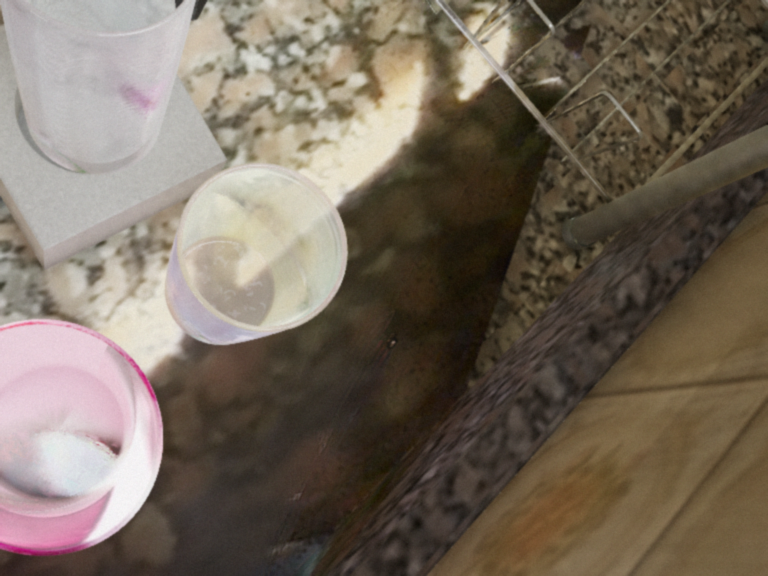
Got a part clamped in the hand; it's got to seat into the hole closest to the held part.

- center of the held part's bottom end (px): x=94, y=119
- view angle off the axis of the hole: 20 degrees
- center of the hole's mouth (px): x=87, y=108

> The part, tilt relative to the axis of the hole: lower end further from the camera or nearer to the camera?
nearer

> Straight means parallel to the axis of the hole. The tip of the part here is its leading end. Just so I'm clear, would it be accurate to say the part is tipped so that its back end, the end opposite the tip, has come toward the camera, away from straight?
No
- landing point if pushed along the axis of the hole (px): x=92, y=132
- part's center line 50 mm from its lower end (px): x=96, y=54

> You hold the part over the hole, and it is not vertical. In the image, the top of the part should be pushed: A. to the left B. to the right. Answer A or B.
B

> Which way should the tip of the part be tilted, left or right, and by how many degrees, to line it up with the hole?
Left, 2 degrees

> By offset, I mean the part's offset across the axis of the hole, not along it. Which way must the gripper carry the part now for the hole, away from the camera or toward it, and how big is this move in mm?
Away from the camera, 10.8 mm.

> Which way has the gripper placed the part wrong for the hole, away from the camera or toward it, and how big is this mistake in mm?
Toward the camera, 10.8 mm.
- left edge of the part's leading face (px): x=27, y=110
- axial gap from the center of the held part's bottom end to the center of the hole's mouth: 17.8 mm
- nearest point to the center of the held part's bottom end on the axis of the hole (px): x=88, y=94
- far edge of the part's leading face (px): x=100, y=64
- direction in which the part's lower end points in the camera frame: [-0.29, 0.33, 0.90]
